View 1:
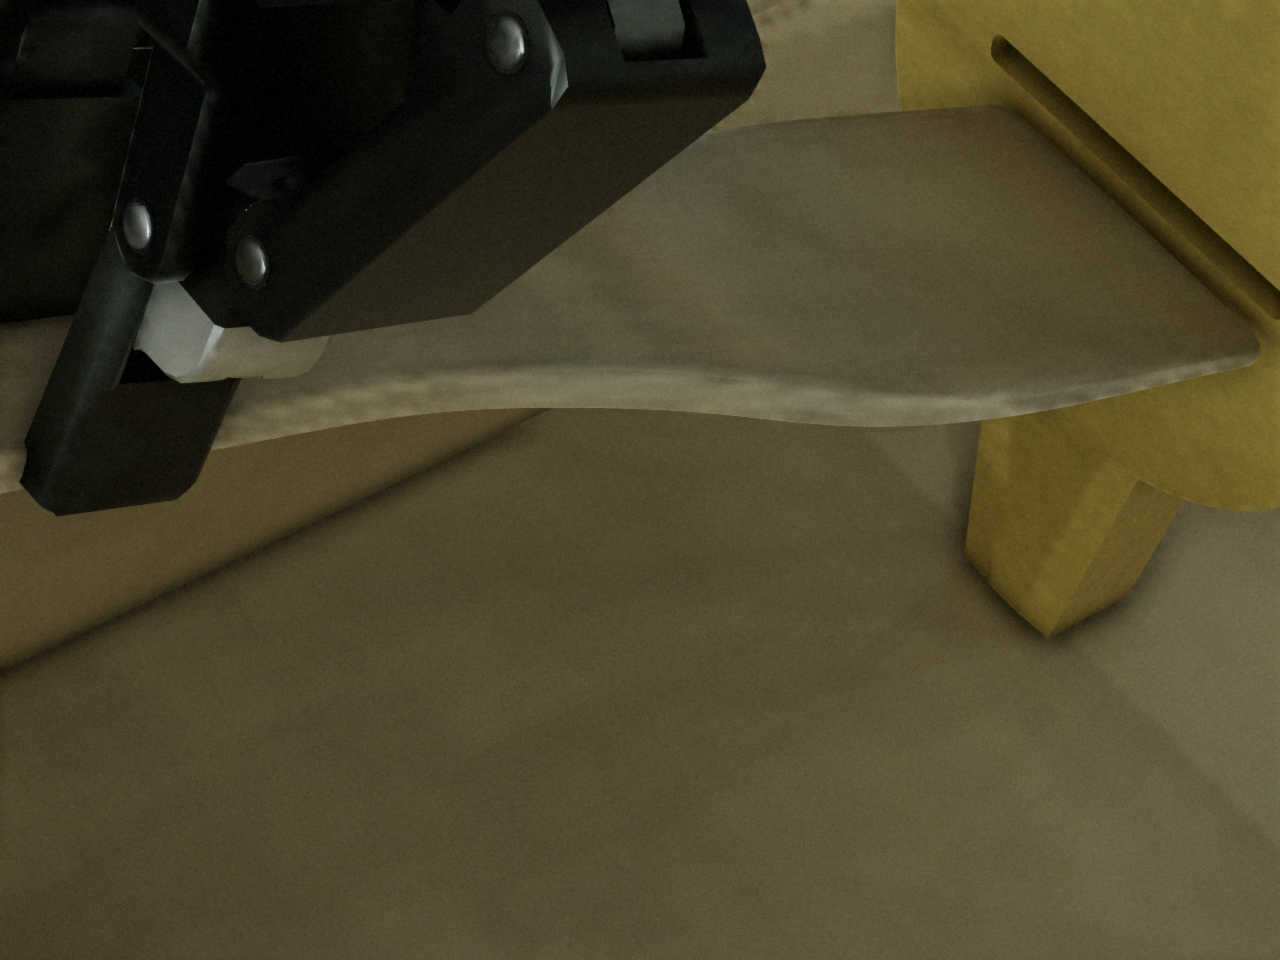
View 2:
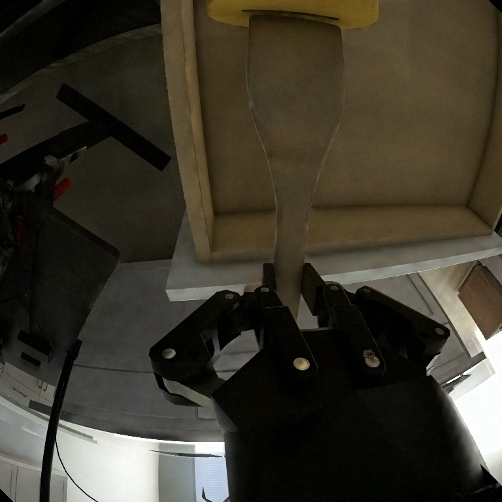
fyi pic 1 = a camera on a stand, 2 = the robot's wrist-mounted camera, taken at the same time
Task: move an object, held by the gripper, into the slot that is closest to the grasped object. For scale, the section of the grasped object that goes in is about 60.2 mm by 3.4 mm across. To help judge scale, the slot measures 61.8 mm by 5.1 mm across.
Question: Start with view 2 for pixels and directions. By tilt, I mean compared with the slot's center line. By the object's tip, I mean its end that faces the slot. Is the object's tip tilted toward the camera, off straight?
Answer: No.
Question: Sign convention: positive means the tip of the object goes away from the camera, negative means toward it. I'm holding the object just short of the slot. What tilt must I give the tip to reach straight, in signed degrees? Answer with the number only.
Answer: -16
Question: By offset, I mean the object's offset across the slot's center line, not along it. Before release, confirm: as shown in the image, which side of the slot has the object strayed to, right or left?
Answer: Right
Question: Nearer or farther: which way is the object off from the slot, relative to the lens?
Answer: Farther
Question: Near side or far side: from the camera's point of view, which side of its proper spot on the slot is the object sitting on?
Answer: Far side
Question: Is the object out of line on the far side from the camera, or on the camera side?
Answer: On the far side from the camera, 7 mm.
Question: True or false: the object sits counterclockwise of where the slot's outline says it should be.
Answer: True.
